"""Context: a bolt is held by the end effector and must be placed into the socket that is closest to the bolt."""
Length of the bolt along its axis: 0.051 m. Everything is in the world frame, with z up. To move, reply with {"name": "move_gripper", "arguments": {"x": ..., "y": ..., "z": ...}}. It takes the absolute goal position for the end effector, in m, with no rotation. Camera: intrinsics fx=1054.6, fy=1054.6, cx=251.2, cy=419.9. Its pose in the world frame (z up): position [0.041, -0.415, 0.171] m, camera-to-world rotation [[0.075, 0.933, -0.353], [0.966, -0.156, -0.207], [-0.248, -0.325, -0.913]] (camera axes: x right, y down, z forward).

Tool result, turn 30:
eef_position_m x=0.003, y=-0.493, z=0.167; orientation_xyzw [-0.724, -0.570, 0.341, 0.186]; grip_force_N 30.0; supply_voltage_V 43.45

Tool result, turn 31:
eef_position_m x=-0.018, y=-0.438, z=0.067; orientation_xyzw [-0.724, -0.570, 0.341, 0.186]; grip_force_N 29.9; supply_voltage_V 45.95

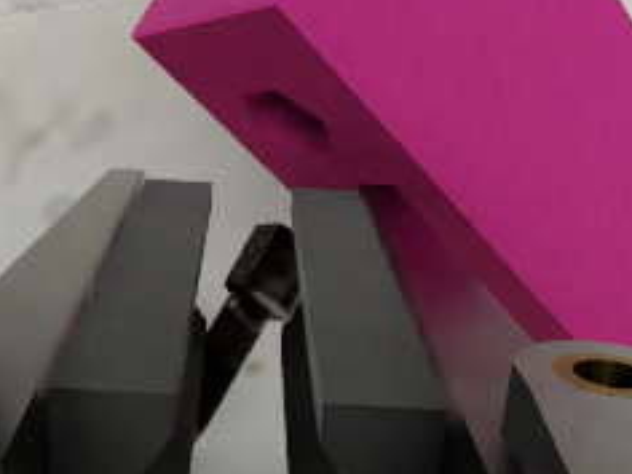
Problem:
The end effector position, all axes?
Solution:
x=-0.018, y=-0.438, z=0.067

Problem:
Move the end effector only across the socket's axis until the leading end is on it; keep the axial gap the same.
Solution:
{"name": "move_gripper", "arguments": {"x": -0.021, "y": -0.443, "z": 0.071}}
